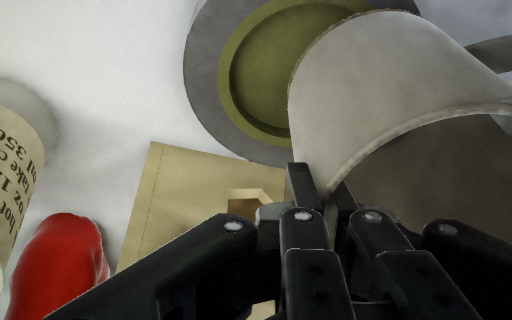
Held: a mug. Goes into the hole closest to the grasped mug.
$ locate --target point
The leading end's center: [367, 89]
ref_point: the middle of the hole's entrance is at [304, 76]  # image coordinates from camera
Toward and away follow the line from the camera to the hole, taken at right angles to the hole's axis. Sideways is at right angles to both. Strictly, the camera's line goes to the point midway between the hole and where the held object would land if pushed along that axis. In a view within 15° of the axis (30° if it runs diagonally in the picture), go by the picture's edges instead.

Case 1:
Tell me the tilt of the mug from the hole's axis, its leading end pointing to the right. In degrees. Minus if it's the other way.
-3
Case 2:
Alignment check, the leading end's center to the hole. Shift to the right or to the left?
left
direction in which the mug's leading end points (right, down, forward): [-0.05, -0.55, 0.83]
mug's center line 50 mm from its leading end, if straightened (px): [391, 150]
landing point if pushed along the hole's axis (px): [357, 63]
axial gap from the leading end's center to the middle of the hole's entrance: 27.1 mm
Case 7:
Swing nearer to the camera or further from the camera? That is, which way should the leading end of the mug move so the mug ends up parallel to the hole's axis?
nearer
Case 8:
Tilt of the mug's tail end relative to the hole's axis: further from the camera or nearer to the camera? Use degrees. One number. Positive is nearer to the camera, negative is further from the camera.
+4
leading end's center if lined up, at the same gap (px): [310, 102]
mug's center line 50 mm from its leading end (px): [395, 141]
